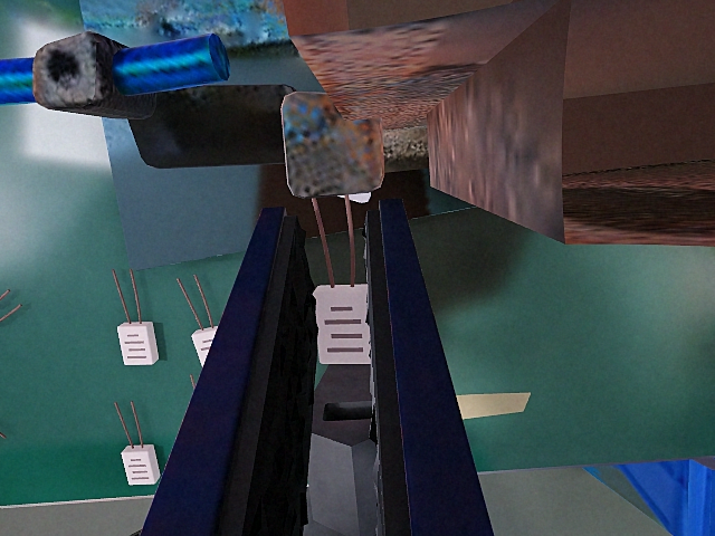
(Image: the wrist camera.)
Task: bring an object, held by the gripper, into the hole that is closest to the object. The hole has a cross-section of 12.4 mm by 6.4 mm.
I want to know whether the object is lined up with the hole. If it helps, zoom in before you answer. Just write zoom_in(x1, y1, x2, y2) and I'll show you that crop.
zoom_in(180, 160, 510, 490)
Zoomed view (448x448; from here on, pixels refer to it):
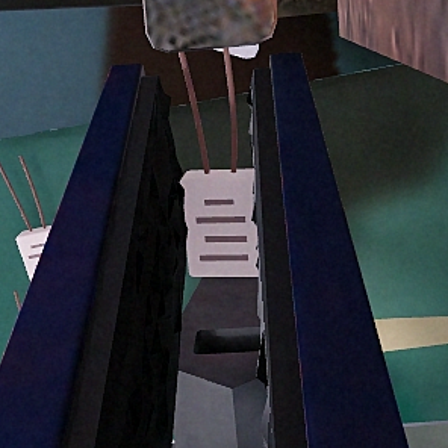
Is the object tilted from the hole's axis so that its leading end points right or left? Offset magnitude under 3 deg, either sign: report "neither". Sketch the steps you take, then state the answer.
Leading end at (228, 270)
30 mm back along its center line: (210, 59)
If it were straight, that would be at (208, 59)
The difference has a component of 1.7 px right
At about 7.74 px/mm, that's 1.7 / 7.74 = 0.2 mm
Its rear end leans asin(0.2 / 30) = 0° that way
So: neither
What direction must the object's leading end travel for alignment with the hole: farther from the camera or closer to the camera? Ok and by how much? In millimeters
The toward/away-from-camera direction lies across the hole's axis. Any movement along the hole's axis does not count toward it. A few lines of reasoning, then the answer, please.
Leading end at (228, 270), hole at (235, 339)
Gap along the axis ≈ 12.5 mm
Pushed straight in, it lands at (235, 347)
Its miss has a component of 8.0 px closer to the camera
Scale that way ≈ 3.89 px/mm
Offset = 8.0 / 3.89 = 2.1 mm
So: Farther, 2.1 mm
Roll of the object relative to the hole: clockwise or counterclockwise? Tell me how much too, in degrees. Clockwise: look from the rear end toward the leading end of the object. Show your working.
Across its leading end, its midline runs from (192, 270) to (265, 270)
Matched to the hole, that would run from (191, 272) to (265, 268)
So it's rolled about 6° clockwise
So: Clockwise, 6 deg
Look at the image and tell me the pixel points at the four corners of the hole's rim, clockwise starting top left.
(196, 330), (275, 325), (276, 350), (192, 354)
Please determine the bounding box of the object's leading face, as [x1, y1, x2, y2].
[188, 263, 266, 278]
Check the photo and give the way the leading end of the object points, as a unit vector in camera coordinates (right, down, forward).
[0.07, 0.96, 0.26]
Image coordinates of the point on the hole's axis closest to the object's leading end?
(228, 264)
